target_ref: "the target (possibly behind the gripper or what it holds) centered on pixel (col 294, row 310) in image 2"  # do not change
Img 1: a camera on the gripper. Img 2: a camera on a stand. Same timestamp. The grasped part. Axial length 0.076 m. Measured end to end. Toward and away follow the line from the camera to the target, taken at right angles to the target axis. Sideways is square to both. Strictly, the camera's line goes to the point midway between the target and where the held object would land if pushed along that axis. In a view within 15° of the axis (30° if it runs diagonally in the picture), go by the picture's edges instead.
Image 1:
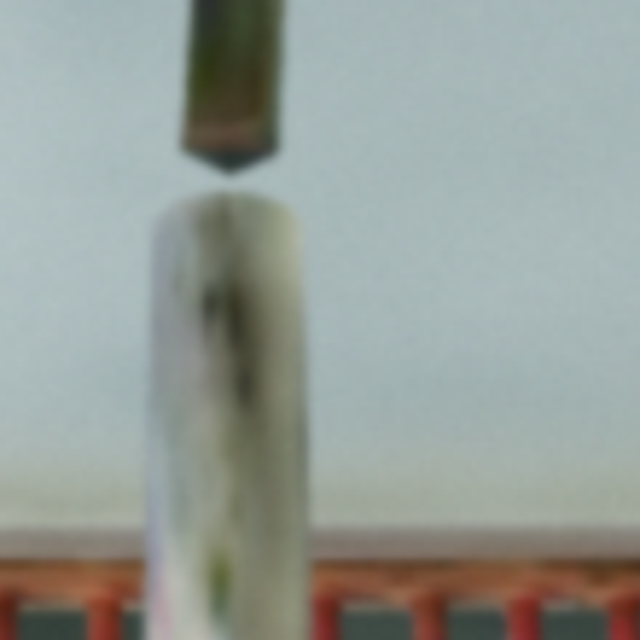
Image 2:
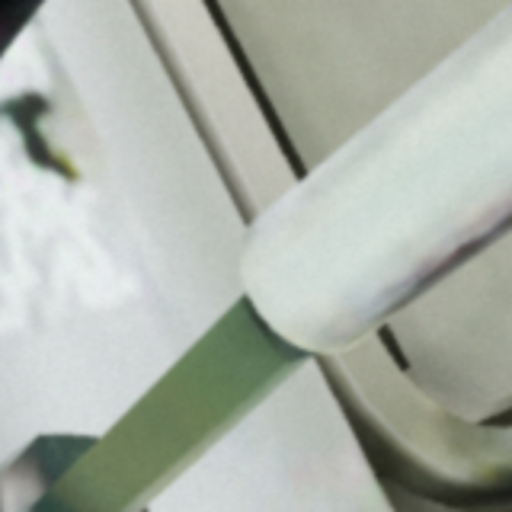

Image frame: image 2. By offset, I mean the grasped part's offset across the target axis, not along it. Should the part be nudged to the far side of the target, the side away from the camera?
Yes
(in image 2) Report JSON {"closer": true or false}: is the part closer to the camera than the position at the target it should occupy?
{"closer": true}
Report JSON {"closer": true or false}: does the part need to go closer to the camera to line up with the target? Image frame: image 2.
{"closer": false}
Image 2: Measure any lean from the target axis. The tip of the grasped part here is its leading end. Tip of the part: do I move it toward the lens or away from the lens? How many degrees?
Away from the lens, 4°
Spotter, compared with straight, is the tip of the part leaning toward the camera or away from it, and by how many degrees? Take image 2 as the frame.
Toward the camera, 4°
